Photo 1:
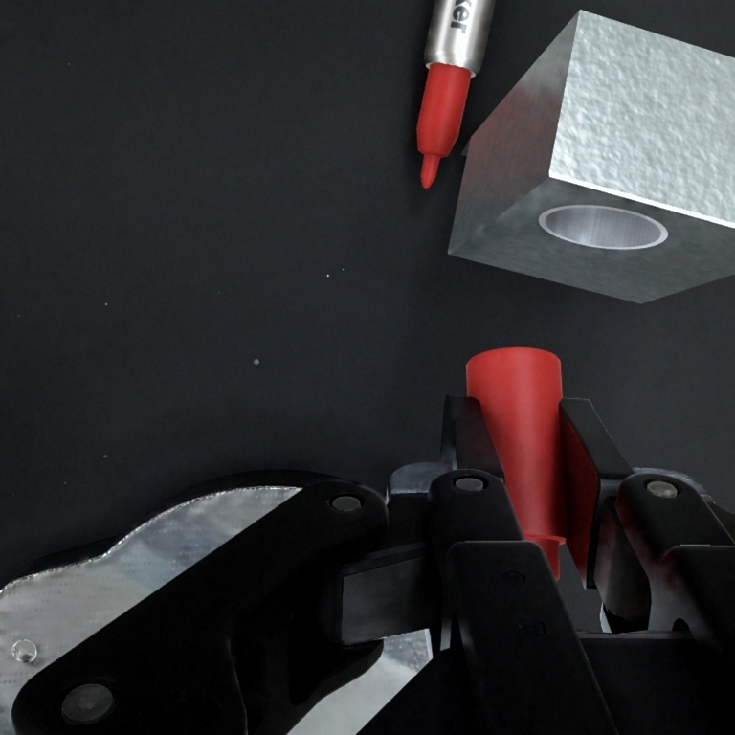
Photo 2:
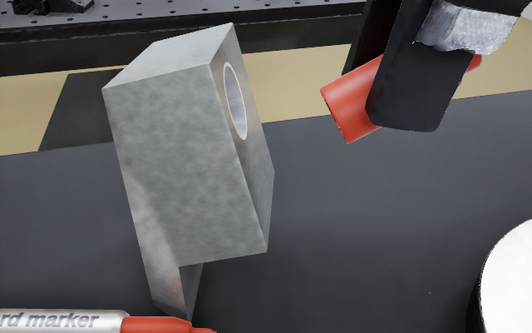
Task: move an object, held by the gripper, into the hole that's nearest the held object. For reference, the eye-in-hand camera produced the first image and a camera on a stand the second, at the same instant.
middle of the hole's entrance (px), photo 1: [601, 228]
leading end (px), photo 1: [512, 362]
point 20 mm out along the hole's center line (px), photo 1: [584, 323]
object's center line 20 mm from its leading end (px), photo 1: [517, 457]
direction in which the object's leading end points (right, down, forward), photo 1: [0.02, -0.94, 0.33]
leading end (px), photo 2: [333, 116]
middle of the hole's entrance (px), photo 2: [235, 101]
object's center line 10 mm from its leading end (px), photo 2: [363, 100]
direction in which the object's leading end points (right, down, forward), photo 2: [-0.88, 0.46, 0.15]
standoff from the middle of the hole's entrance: 30 mm
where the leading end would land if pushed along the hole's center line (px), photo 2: [238, 136]
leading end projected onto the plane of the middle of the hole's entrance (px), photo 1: [538, 225]
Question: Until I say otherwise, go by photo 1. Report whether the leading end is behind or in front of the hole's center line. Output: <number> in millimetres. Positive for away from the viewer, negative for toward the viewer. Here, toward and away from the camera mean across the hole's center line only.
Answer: 4
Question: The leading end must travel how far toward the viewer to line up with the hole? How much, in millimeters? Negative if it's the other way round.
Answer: 4
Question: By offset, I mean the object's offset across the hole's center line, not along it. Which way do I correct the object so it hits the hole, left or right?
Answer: right
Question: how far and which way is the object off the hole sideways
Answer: 13 mm left
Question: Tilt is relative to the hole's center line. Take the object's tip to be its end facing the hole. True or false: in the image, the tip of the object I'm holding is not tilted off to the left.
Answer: False
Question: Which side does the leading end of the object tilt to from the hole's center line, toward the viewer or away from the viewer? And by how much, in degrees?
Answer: 10 degrees away
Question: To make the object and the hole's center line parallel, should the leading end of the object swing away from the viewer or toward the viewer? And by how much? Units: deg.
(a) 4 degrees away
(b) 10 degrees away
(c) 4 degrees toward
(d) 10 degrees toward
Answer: d
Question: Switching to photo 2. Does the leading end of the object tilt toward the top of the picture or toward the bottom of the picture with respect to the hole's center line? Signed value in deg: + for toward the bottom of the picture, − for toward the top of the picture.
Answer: 16
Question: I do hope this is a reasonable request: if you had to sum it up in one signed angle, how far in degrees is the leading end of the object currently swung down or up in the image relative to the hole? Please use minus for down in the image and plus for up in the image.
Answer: -16°
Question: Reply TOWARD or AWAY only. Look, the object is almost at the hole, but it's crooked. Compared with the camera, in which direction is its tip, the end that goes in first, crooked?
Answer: TOWARD
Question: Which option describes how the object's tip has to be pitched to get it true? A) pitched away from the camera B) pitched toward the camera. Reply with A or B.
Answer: A
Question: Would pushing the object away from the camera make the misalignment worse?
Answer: No
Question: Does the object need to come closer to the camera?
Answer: No.
